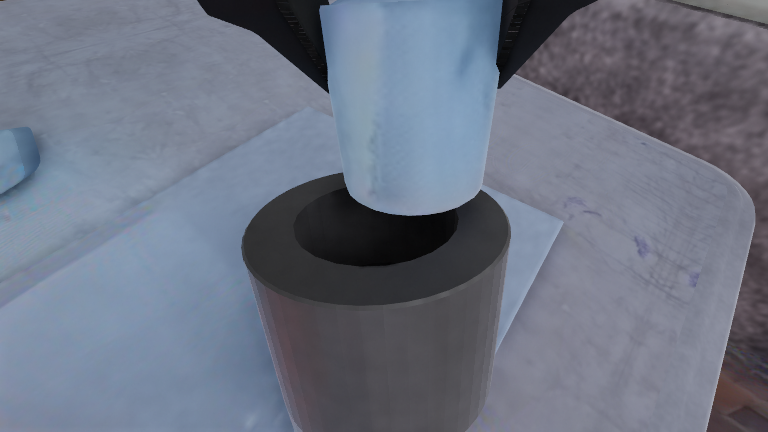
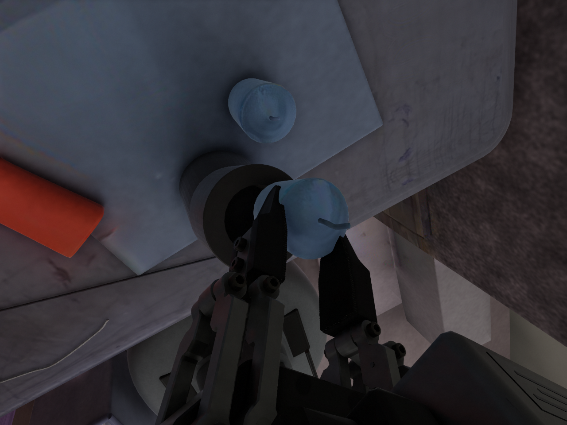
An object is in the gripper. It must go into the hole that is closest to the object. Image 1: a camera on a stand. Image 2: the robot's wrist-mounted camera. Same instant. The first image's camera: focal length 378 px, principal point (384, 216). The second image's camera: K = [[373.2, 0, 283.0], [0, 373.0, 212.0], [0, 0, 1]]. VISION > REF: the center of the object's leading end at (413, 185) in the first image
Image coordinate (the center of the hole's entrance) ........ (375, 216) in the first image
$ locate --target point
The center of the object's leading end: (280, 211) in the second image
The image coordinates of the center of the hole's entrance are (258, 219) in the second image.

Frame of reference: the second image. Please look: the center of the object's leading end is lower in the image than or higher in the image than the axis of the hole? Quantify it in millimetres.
higher, 7.6 mm

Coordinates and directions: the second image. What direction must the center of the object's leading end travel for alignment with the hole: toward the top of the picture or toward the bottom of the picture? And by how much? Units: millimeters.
down, 7.6 mm

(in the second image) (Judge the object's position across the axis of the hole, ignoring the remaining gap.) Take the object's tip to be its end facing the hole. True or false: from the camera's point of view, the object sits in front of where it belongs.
False

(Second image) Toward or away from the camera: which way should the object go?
Toward the camera

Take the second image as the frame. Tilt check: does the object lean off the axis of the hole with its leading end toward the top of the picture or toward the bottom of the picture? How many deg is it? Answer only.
0°
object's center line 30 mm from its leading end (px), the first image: (411, 57)
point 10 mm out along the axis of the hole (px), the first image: (372, 178)
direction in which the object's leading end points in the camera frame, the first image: [0.05, 0.87, 0.49]
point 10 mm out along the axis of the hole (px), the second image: (264, 221)
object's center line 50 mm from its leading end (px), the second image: (324, 221)
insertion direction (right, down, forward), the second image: [-0.38, -0.09, 0.92]
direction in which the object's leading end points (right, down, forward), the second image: [-0.39, -0.09, 0.92]
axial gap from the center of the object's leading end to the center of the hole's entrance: 3.7 mm
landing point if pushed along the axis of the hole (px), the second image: (278, 210)
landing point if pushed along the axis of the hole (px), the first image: (413, 198)
